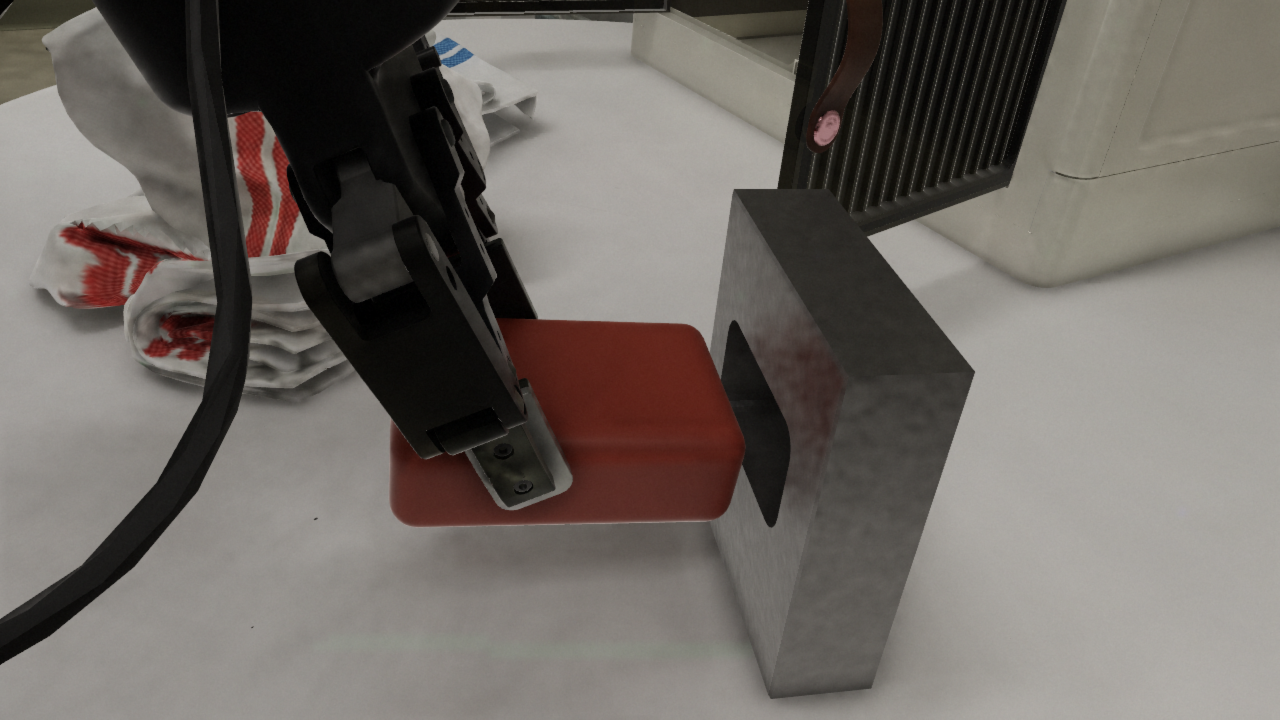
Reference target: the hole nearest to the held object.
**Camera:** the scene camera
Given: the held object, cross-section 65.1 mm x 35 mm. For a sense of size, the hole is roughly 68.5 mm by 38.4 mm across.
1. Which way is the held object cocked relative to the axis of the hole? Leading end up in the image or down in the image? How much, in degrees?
down, 3 degrees

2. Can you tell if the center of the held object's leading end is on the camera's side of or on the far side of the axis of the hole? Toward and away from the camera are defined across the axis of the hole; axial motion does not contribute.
far side

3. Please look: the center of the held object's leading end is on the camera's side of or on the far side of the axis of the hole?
far side

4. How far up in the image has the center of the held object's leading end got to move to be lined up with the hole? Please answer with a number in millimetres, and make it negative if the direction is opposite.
-0.7

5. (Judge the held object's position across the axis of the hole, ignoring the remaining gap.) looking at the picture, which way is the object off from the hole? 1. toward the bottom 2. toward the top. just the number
2

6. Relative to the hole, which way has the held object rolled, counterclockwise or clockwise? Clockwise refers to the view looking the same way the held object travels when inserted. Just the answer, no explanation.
clockwise

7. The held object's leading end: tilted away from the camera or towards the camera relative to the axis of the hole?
away

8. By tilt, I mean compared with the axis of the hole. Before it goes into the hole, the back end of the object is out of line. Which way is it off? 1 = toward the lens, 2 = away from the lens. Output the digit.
1

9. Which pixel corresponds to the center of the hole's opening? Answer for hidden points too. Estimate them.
[751, 418]

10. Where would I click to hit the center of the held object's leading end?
[716, 418]

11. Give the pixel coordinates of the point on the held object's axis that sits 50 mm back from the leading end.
[560, 417]

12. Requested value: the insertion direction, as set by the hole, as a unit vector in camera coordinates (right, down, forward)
[0.98, -0.03, 0.19]

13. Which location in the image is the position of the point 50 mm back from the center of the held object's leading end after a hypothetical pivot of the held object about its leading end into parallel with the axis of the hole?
[559, 425]

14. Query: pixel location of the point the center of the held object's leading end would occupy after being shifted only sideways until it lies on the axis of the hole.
[720, 420]

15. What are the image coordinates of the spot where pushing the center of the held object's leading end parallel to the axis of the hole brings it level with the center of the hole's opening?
[747, 416]
